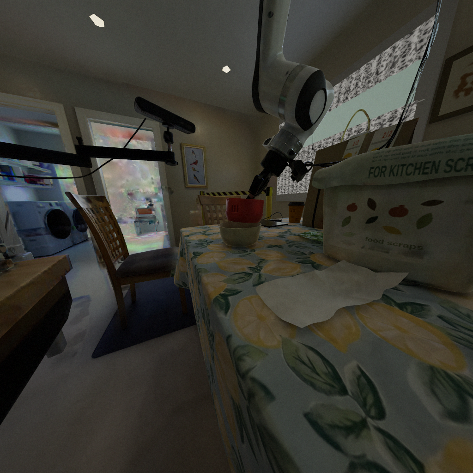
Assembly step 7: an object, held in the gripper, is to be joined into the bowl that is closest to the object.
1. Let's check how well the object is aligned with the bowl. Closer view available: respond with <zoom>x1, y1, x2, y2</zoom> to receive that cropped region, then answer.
<zoom>200, 160, 310, 270</zoom>
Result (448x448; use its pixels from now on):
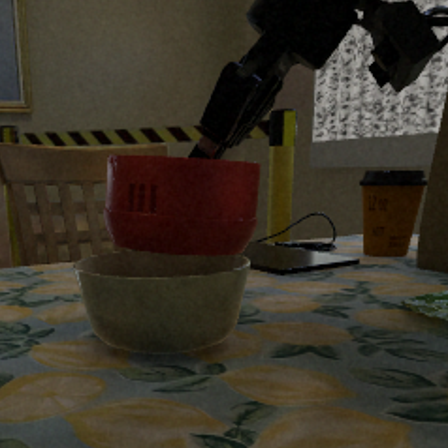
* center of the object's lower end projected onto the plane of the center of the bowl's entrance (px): (177, 261)
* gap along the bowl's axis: 12.2 mm
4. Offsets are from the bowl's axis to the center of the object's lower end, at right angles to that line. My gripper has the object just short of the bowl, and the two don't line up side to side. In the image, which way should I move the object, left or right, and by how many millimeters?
Left, 13.3 mm
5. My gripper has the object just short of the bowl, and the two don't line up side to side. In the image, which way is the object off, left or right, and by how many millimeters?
Right, 13.3 mm
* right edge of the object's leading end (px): (243, 251)
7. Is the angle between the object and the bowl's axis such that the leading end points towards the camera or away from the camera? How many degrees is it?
1° towards
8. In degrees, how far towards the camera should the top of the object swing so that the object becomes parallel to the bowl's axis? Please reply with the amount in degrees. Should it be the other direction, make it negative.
1
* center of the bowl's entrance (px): (161, 261)
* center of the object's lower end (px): (177, 246)
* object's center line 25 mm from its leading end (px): (179, 216)
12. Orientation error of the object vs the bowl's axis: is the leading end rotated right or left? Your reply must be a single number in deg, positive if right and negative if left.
-5
